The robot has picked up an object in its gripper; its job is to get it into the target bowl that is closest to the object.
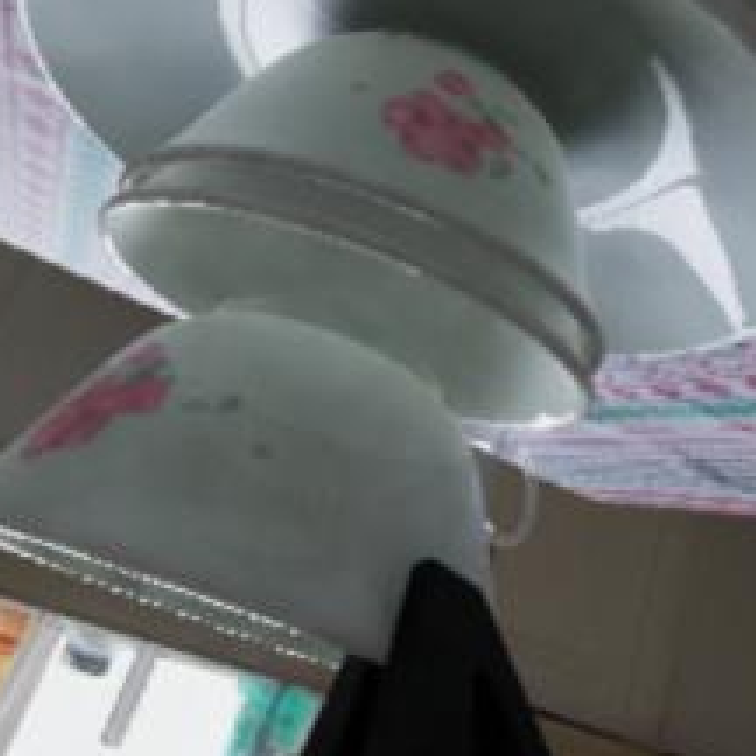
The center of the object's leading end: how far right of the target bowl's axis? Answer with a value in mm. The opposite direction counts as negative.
-0.6

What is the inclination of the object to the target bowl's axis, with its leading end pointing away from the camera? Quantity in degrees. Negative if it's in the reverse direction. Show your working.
If it were straight, the object would be seen about 77° from end-on
It's seen about 69° from end-on
Its tail end leans 77 - 69 = 8° toward the camera, so its leading end points away from the camera
So: 8

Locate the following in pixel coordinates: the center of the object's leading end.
(325, 362)

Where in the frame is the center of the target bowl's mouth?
(339, 334)

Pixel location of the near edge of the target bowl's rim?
(371, 252)

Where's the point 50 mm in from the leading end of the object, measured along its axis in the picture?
(233, 597)

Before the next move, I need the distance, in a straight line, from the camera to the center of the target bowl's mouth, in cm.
15.7 cm

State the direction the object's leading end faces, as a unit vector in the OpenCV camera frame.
[0.29, -0.81, 0.51]

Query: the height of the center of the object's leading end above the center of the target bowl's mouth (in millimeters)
4.9 mm

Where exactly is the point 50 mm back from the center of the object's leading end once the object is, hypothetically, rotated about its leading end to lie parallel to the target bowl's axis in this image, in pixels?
(235, 597)

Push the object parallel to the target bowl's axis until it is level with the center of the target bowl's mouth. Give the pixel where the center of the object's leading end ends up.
(333, 342)
